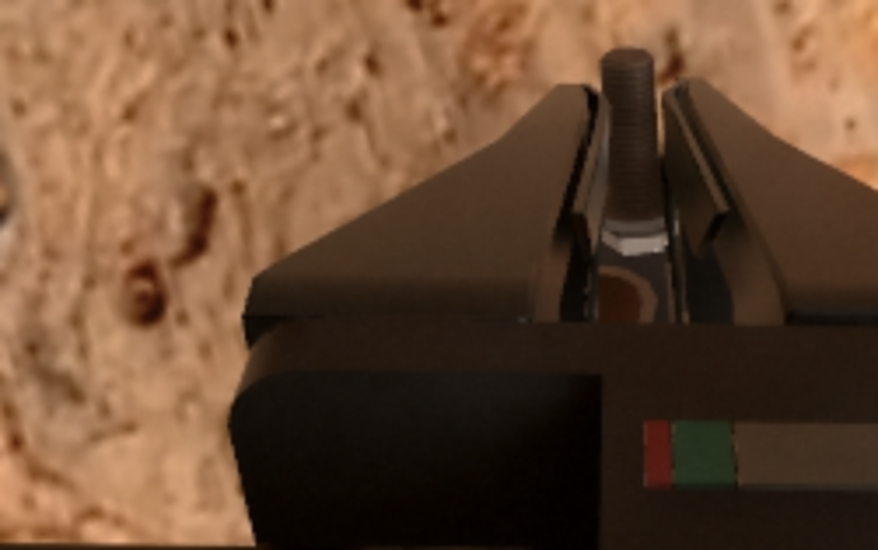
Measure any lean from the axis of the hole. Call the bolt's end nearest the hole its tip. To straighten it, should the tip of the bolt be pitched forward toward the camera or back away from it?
The tip should be pitched back away from the camera.
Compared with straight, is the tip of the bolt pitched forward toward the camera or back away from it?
The tip is pitched forward toward the camera.
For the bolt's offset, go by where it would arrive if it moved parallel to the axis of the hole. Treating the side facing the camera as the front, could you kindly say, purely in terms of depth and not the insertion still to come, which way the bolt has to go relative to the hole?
Toward the front
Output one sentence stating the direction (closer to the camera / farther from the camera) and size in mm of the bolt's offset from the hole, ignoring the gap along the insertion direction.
The bolt is 3 mm farther from the camera.
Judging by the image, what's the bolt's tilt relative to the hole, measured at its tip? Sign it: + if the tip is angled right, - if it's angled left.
-4°
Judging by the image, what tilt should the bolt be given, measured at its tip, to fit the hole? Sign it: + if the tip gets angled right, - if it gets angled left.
4°
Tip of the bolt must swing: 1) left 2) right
2
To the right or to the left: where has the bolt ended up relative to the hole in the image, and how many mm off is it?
To the right, 9 mm
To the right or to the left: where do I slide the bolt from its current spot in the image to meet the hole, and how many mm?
To the left, 9 mm
